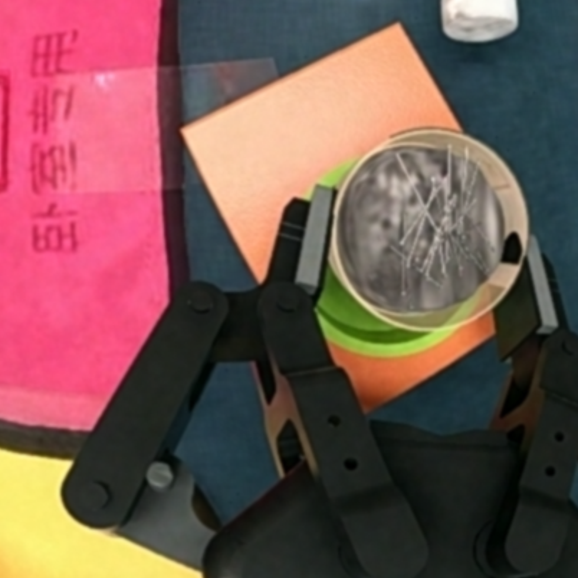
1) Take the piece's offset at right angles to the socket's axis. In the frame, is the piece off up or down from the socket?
up
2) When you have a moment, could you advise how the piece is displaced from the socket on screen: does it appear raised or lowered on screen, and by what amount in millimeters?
Raised, 9.3 mm
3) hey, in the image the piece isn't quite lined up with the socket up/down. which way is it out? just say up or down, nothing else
up
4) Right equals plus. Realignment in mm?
-5.9 mm
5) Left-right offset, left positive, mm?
-5.9 mm
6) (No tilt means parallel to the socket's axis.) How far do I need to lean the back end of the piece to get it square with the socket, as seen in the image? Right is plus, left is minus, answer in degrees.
-2°
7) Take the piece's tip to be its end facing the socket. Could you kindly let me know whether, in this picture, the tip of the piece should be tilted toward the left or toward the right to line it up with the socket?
The tip should be tilted toward the right.
